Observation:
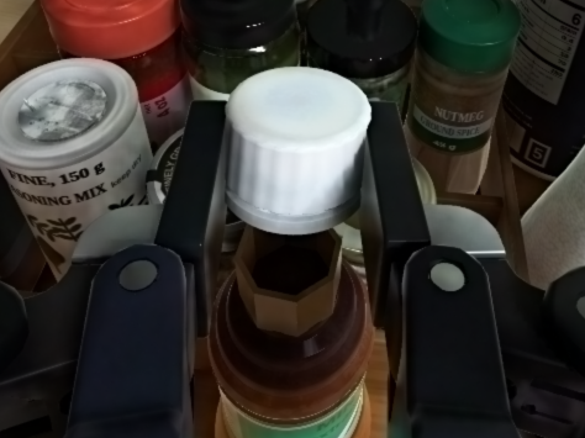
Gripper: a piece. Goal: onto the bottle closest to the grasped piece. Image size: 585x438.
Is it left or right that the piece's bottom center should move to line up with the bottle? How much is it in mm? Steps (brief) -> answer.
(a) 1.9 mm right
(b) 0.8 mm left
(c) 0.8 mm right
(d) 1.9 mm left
Bottom at [294, 180], bottle at [288, 248]
Gap along the axis ≈ 25.1 mm
Pushed straight on, it lands at [297, 246]
Its miss has a component of 8.2 px right
Scale that way ≈ 4.39 px/mm
Offset = 8.2 / 4.39 = 1.9 mm
=> d
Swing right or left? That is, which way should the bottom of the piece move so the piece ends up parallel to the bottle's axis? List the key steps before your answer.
Bottom at [294, 180]
10 mm back along its center line: [296, 140]
If it were straight, that would be at [293, 148]
The difference has a component of 3.5 px right
At about 5.13 px/mm, that's 3.5 / 5.13 = 0.7 mm
Its back end leans asin(0.7 / 10) = 4° that way, so its bottom points left
=> Right
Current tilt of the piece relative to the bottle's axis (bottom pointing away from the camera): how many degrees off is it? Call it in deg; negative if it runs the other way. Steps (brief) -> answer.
Bottom at [294, 180]
10 mm back along its center line: [296, 140]
If it were straight, that would be at [293, 148]
The difference has a component of 8.8 px away from the camera
At about 4.05 px/mm, that's 8.8 / 4.05 = 2.2 mm
Its back end leans asin(2.2 / 10) = 13° that way, so its bottom points towards the camera
=> -13
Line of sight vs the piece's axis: 49°
